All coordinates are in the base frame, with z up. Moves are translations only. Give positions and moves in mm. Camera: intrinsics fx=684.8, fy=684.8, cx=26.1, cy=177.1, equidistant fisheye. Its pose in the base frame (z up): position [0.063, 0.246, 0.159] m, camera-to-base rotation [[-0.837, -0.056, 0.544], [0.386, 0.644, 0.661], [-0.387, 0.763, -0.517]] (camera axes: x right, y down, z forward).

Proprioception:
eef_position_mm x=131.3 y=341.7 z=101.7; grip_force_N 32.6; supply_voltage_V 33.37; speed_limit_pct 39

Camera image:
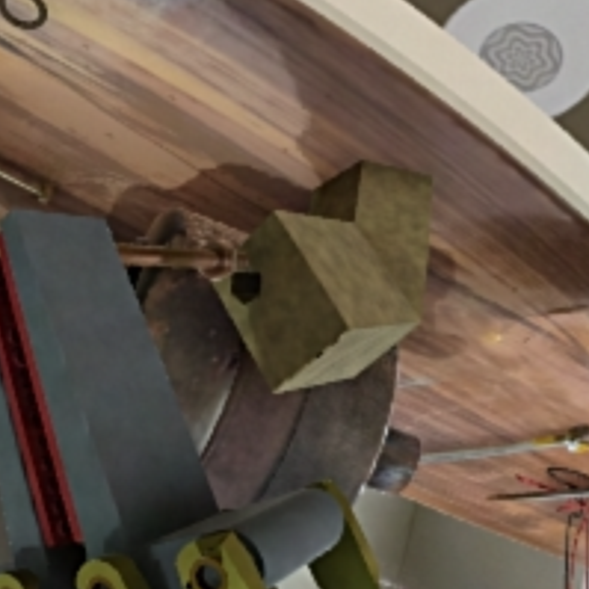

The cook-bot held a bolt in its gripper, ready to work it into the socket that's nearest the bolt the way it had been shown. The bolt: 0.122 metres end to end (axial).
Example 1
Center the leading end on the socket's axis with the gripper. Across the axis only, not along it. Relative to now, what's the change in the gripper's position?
x=-0.3 y=3.3 z=5.1
